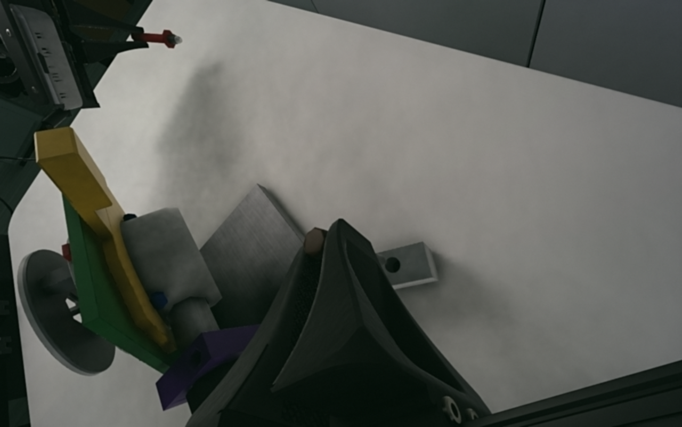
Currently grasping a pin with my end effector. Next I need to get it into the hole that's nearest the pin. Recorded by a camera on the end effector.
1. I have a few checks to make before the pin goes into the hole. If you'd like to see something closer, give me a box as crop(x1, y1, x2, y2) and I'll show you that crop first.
crop(340, 230, 440, 330)
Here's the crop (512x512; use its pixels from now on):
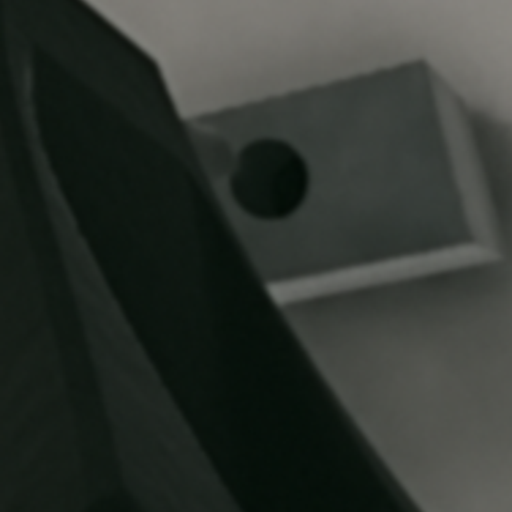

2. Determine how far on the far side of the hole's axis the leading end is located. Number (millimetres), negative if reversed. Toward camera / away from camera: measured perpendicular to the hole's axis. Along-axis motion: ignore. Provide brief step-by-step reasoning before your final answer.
Leading end at (231, 163), hole at (268, 178)
Gap along the axis ≈ 10.2 mm
Pushed straight in, it lands at (256, 172)
Its miss has a component of 13.6 px to the far side
Scale that way ≈ 8.42 px/mm
Offset = 13.6 / 8.42 = 1.6 mm
=> 1.6

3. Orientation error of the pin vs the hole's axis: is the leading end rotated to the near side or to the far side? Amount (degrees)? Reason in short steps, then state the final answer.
If it were straight, the pin would be seen about 17° from end-on
It's seen about 30° from end-on
Its rear end leans 30 - 17 = 13° to the far side, so its leading end points to the near side
=> Near side, 13°

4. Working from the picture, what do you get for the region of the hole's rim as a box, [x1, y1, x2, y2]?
[229, 138, 308, 220]

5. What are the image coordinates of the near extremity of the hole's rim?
(306, 192)

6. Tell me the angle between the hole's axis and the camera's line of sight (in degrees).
16°

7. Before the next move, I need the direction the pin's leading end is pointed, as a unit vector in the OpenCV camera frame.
[0.61, 0.27, 0.75]

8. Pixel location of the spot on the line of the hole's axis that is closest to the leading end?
(244, 170)
